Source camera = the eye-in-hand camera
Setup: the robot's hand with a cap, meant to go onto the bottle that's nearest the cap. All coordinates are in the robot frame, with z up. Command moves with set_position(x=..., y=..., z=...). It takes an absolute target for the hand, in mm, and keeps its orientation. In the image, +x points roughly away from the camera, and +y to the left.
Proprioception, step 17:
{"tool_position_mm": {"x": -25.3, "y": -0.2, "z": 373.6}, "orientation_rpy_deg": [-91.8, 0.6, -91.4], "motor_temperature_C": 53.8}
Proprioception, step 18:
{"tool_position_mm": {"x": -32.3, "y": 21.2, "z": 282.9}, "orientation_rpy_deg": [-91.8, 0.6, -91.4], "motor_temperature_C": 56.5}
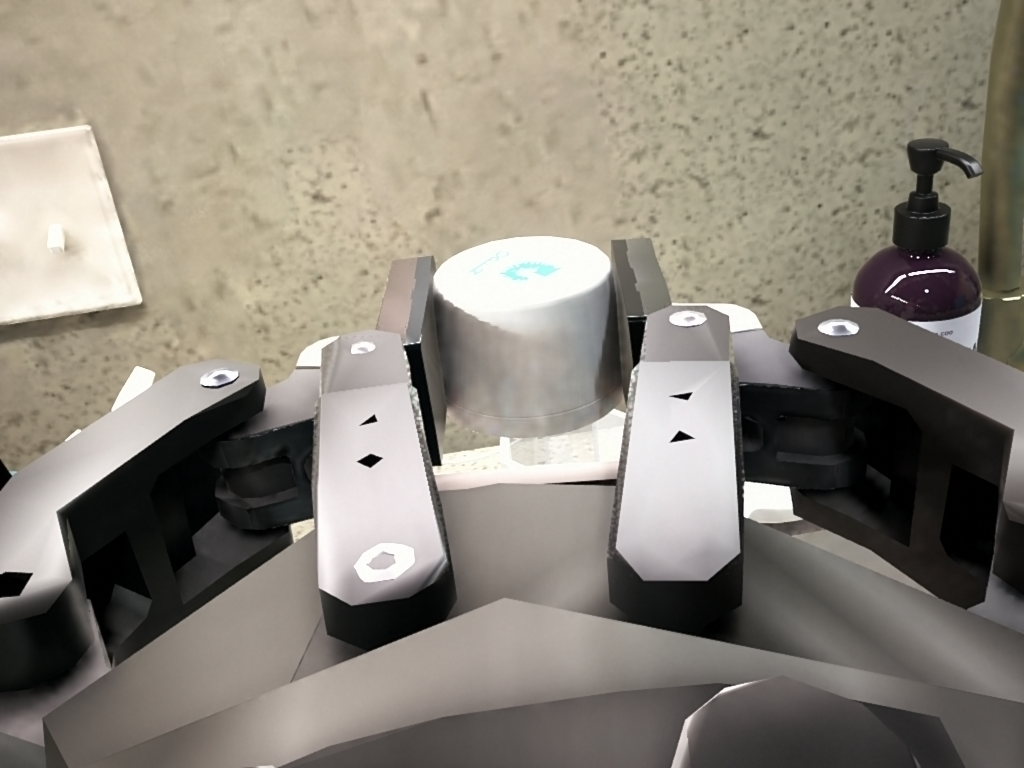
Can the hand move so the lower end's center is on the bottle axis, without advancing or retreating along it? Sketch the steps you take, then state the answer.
Now at {"x": -32.3, "y": 21.2, "z": 282.9}
Move by {"x": -1.9, "y": -5.8, "z": 0.0}
x: -32.3 - 1.9 = -34.2
y: 21.2 - 5.8 = 15.4
z: 282.9 + 0.0 = 282.9
Answer: set_position(x=-34.2, y=15.4, z=282.9)
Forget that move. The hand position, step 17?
{"x": -25.3, "y": -0.2, "z": 373.6}
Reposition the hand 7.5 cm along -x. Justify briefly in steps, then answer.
Now at {"x": -32.3, "y": 21.2, "z": 282.9}
Move by {"x": -75.0, "y": 0.0, "z": 0.0}
x: -32.3 - 75.0 = -107.3
y: 21.2 + 0.0 = 21.2
z: 282.9 + 0.0 = 282.9
Answer: set_position(x=-107.3, y=21.2, z=282.9)
